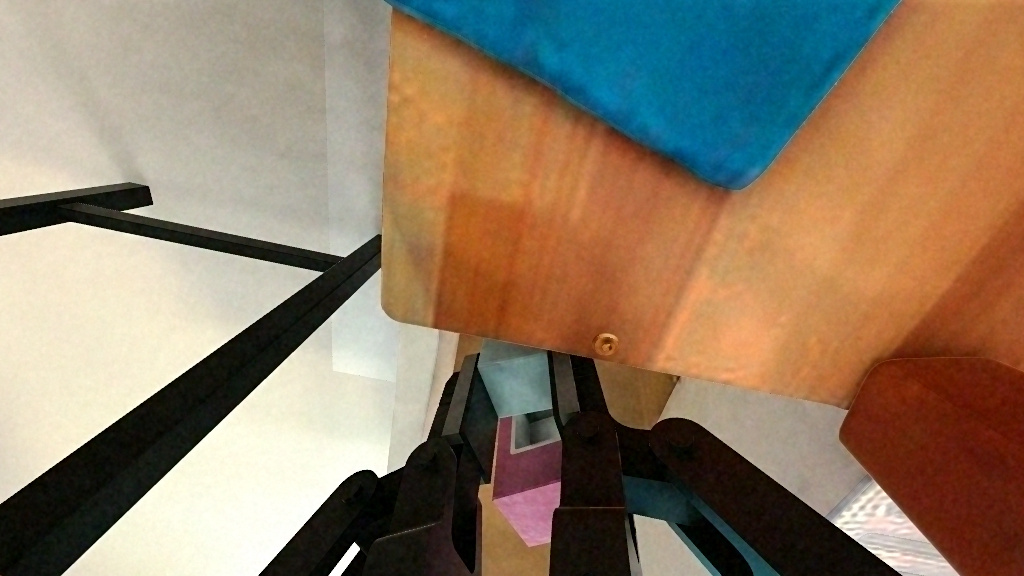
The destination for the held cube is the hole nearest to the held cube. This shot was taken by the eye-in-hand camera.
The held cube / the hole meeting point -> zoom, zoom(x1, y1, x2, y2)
zoom(410, 330, 650, 570)
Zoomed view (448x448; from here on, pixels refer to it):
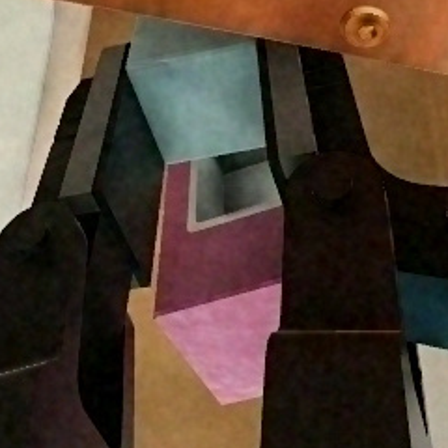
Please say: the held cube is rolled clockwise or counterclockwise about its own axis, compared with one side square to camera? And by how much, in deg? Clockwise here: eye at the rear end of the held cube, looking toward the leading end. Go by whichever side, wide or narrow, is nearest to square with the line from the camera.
13 degrees clockwise
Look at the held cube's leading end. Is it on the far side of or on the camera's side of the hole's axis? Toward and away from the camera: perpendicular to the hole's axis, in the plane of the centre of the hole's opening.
camera's side
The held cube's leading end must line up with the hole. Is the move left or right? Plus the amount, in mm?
1.2 mm left
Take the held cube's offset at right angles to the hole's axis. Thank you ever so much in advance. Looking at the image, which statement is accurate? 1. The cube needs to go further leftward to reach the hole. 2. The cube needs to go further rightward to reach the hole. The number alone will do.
1
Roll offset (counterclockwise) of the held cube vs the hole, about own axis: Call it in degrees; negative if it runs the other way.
0
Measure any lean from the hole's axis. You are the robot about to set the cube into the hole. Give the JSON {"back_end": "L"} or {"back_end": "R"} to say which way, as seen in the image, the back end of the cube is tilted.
{"back_end": "R"}
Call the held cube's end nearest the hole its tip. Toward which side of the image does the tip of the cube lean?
Left
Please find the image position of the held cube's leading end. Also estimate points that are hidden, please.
(225, 112)
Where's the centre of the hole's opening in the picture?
(247, 159)
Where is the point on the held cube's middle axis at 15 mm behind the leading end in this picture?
(205, 53)
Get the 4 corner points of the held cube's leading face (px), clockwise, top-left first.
(174, 85), (278, 63), (288, 145), (164, 168)
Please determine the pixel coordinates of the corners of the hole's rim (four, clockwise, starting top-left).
(198, 135), (294, 103), (307, 189), (195, 224)
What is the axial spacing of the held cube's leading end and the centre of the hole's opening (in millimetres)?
19.8
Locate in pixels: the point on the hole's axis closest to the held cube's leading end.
(210, 97)
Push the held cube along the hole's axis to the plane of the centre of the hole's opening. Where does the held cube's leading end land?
(264, 177)
